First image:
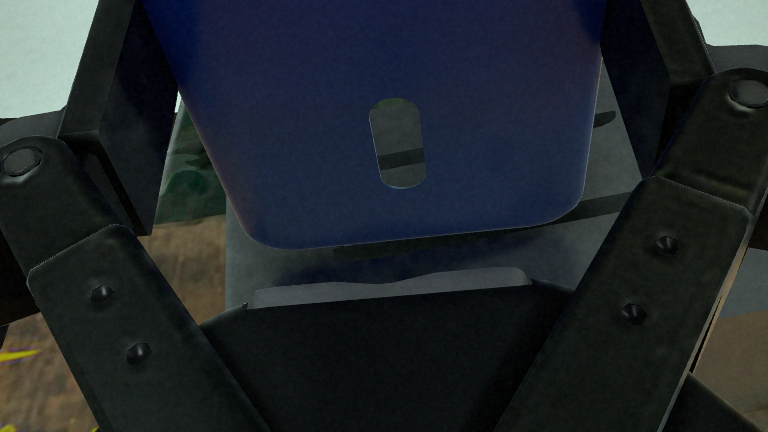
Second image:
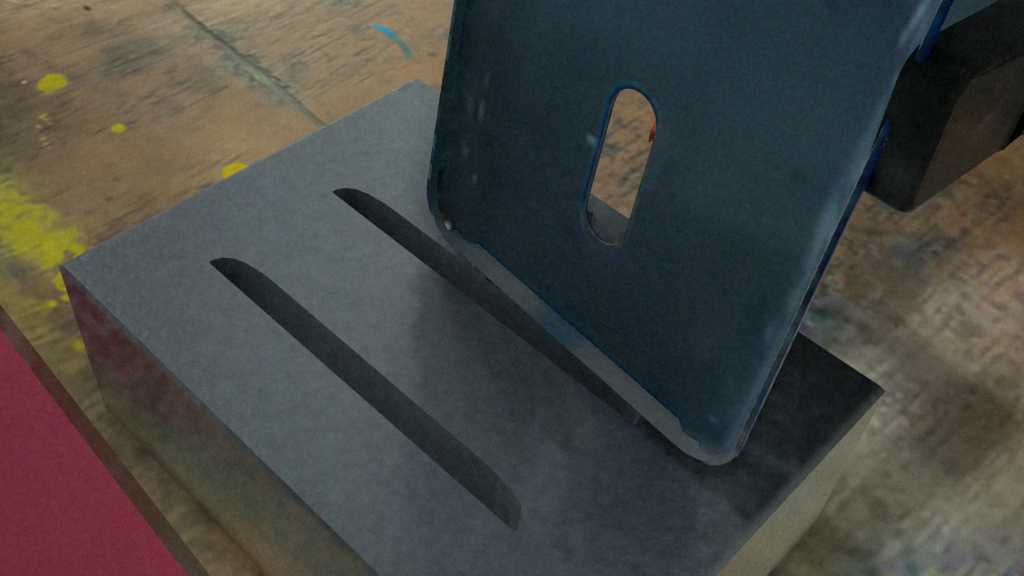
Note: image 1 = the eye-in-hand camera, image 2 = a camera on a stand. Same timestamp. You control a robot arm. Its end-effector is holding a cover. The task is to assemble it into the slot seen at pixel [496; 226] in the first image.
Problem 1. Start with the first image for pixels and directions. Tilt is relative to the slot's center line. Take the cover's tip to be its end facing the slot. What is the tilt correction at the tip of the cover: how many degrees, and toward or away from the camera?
8.1° toward the camera
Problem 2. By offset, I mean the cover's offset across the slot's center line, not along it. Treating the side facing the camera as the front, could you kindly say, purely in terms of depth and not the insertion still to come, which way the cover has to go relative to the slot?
Toward the back
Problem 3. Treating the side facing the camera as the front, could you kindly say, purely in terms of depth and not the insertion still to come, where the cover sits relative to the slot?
In front of it
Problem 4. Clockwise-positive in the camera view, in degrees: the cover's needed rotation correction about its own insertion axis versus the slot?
-5.9°
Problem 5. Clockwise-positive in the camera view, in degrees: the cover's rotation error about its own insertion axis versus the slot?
5.9°
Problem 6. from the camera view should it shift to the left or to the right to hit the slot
to the right
